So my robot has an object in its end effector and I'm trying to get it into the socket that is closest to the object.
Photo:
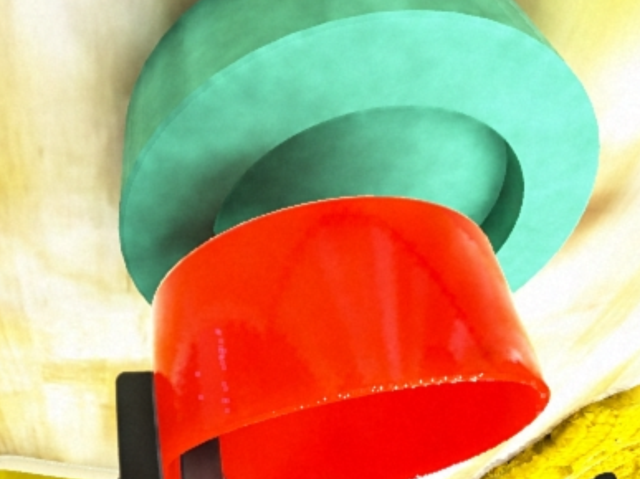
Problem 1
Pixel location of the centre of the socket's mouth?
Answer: (374, 234)

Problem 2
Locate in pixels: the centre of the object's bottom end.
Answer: (324, 298)

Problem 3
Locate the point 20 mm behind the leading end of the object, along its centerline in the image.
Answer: (343, 387)

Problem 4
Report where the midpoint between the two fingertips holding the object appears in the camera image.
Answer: (164, 400)

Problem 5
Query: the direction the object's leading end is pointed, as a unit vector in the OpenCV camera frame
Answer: [-0.13, -0.74, 0.66]

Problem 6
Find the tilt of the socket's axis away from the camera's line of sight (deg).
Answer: 51

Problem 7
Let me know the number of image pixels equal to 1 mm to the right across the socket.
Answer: 4.2

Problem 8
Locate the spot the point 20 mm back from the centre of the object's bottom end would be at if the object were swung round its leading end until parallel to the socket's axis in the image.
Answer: (342, 382)

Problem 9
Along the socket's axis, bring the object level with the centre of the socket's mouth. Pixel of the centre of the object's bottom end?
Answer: (307, 221)

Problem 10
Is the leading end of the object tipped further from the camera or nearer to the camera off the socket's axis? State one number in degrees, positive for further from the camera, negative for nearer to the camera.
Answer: -7

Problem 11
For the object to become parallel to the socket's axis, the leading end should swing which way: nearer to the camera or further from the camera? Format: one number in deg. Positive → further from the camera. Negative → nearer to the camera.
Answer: 7

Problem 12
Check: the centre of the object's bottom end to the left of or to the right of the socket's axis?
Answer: Left

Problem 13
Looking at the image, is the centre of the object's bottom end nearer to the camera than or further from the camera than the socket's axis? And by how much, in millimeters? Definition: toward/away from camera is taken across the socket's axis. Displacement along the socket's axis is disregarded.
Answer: 11 mm nearer
